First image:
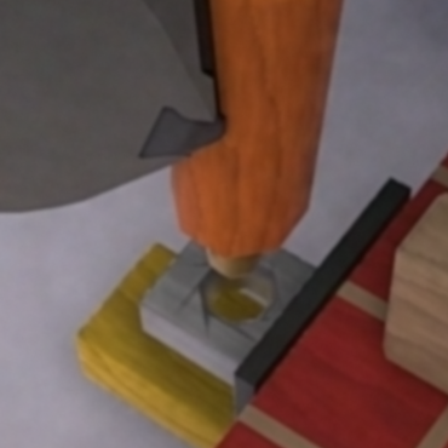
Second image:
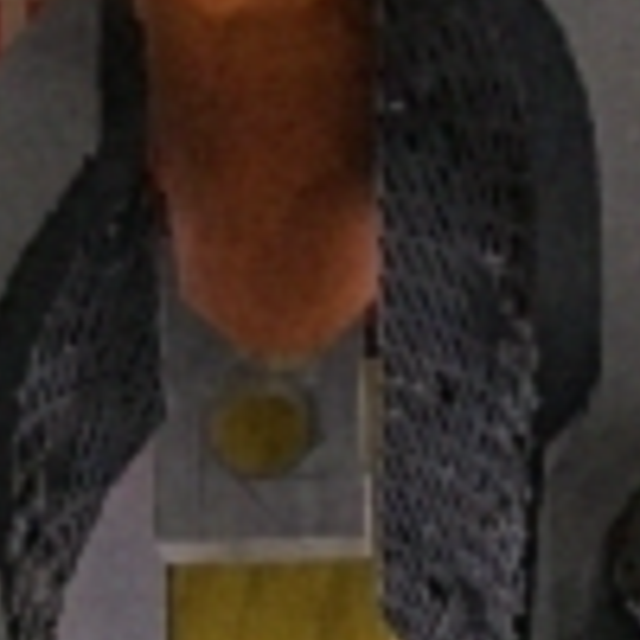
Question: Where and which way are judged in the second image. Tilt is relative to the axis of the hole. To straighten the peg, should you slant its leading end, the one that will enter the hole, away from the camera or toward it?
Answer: away
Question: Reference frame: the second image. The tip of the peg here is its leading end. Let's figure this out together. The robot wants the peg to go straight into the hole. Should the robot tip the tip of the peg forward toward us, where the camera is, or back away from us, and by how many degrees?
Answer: Back away from us, 4.6 degrees.
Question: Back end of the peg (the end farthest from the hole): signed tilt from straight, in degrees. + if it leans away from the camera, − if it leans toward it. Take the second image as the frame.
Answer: 4.6°
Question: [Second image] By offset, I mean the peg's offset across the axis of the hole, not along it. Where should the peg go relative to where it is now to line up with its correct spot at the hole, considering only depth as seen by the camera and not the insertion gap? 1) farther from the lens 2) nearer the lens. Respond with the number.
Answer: 2
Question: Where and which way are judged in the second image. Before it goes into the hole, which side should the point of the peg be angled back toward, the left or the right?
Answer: It should be angled back toward the right.
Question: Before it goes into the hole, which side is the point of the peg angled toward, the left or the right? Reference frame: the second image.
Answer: It's angled toward the left.
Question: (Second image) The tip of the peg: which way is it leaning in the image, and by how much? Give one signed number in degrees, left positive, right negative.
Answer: 4.3°
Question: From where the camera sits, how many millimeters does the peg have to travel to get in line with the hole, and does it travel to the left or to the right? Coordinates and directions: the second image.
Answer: 3.5 mm, to the left
